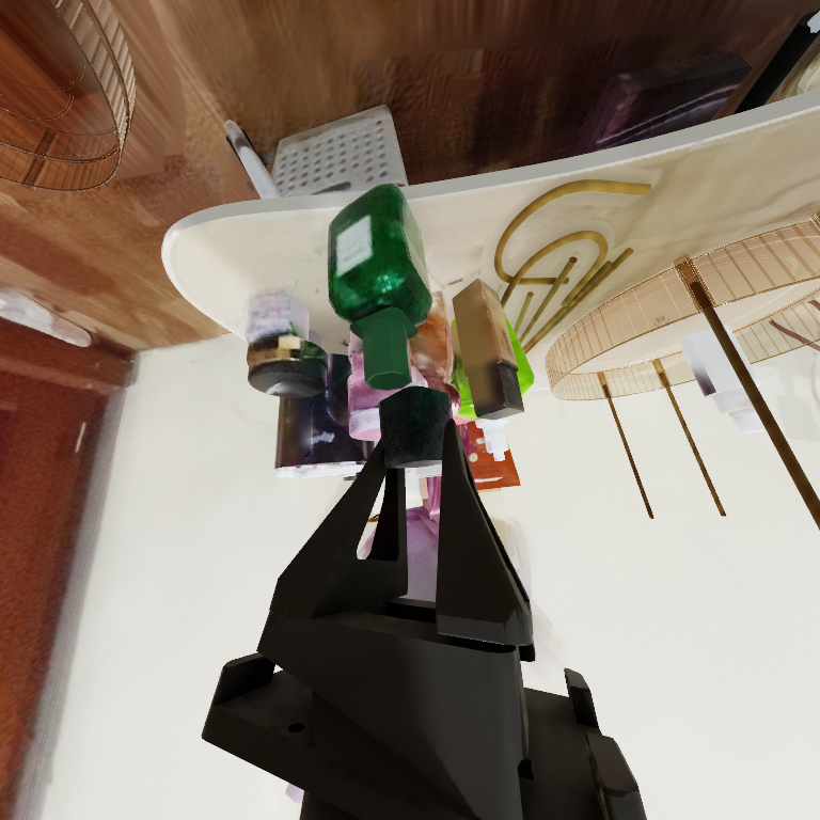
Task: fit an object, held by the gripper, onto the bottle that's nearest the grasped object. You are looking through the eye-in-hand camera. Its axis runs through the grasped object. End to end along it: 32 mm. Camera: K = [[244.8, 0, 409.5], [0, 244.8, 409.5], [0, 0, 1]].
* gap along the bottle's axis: 9.4 mm
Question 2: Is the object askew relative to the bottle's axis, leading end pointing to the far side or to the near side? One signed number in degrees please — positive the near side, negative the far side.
-0.9
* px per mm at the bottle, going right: 2.0
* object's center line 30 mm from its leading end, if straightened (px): (421, 460)
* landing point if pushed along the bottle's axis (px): (412, 383)
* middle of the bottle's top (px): (389, 381)
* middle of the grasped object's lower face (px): (414, 400)
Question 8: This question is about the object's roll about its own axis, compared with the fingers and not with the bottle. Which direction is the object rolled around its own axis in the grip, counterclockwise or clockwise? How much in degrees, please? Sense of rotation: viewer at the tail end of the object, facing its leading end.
counterclockwise, 26.9°
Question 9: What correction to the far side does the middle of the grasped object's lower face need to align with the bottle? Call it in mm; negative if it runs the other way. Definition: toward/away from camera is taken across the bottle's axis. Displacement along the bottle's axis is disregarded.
-4.3
